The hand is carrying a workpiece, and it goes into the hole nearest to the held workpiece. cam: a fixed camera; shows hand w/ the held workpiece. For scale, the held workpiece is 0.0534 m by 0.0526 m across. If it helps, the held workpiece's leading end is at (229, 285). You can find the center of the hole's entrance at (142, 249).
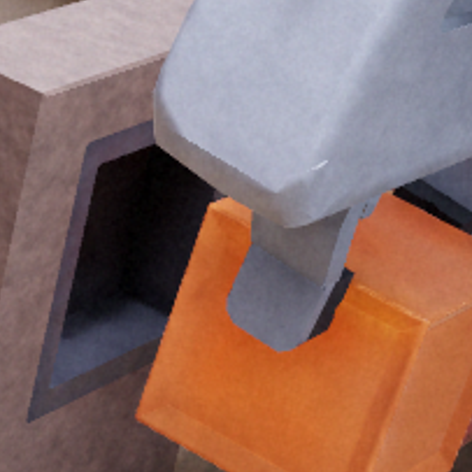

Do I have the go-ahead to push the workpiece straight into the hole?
Not yet. Tilt the workpiece's tail end 3.4 degrees toward the top of the picture and 3.6 degrees toward the viewer, pivoting on its leading end. Roll it 3.2 degrees anticlockwise, as seen from its tail end. Move the workpiece 0.8 mm toward the bottom of the picture and 0.7 mm away from the viewer. Then guide it straight in.
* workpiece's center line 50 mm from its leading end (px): (424, 391)
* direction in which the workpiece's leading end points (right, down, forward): [-0.83, -0.44, 0.34]
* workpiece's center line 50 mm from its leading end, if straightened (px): (426, 377)
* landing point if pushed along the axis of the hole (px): (143, 245)
